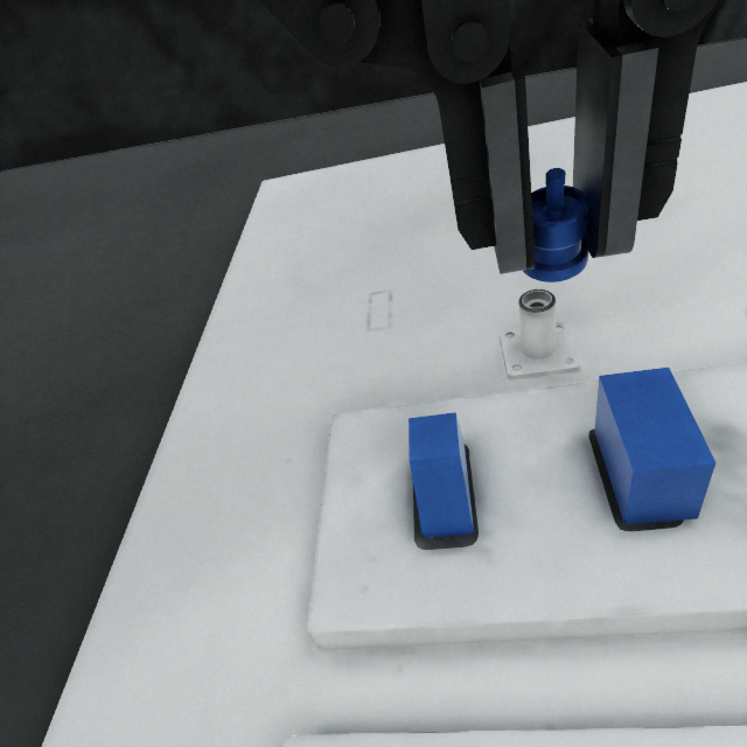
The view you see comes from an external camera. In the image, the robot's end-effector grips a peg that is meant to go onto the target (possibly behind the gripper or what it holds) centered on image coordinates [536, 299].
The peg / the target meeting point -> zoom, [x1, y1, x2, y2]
[410, 170, 630, 390]
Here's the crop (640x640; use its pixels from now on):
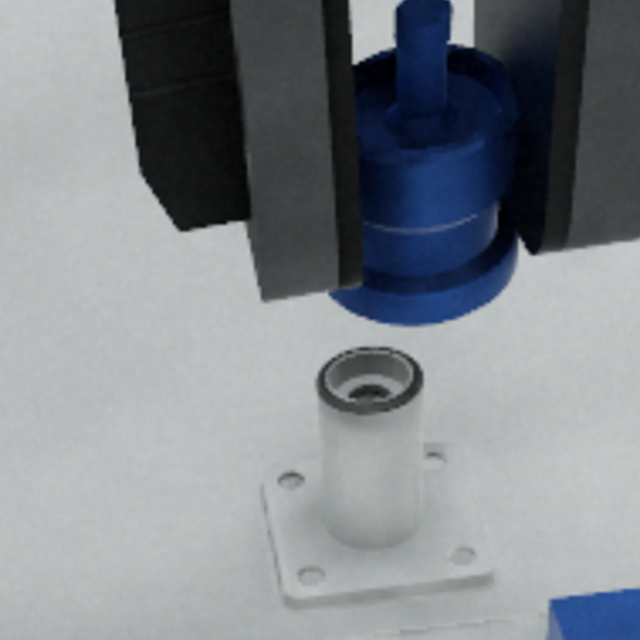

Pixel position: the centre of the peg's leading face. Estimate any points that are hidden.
[416, 264]

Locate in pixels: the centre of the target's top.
[368, 375]

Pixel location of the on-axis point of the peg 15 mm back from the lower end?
[420, 97]

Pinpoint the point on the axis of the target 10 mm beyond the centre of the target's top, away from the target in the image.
[366, 271]

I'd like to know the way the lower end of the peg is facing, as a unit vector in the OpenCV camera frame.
[0.22, 0.61, 0.76]

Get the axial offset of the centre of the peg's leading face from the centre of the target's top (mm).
11.0

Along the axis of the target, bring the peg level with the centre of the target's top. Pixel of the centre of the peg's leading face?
[416, 380]

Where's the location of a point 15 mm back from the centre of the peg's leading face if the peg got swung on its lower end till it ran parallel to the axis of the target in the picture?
[415, 81]

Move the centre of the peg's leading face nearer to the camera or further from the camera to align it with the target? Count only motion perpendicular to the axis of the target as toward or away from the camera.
further

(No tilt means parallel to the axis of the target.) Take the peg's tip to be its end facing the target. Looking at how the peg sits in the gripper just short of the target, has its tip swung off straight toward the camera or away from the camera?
Its tip has swung 8° away from the camera.

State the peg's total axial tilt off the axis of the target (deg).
8
